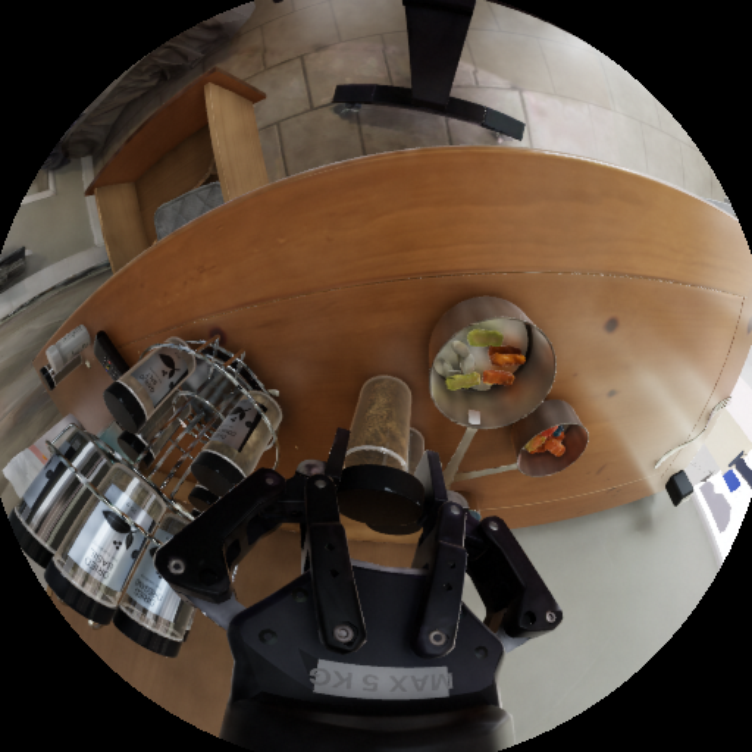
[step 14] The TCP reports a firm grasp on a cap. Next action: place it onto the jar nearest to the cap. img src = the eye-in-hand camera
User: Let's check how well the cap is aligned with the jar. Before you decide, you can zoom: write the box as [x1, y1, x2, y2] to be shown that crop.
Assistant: [290, 360, 490, 560]
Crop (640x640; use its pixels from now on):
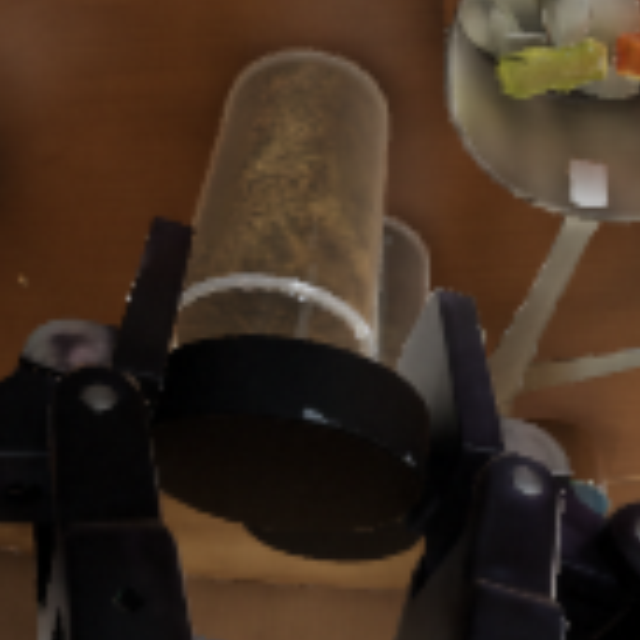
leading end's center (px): [286, 411]
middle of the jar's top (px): [266, 353]
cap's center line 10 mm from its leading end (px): [276, 468]
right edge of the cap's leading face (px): [426, 431]
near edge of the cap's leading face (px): [301, 337]
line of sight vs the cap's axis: 62°
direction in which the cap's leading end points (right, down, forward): [0.15, -0.61, 0.77]
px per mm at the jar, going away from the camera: 2.9
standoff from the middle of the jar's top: 28 mm
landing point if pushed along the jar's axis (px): [306, 277]
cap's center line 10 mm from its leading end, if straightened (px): [278, 466]
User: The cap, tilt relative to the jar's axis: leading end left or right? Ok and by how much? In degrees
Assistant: right, 1°
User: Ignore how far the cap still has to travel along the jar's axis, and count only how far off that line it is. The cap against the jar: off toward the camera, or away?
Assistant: toward the camera
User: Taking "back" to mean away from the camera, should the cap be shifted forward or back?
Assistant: back
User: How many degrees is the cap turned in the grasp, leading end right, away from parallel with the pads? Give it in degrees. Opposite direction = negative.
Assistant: 1
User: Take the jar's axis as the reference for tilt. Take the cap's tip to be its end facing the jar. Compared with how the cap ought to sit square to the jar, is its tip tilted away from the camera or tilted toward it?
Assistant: Toward it
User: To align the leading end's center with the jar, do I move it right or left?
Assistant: left
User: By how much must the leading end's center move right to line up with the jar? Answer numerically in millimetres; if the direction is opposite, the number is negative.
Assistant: -5
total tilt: 4°
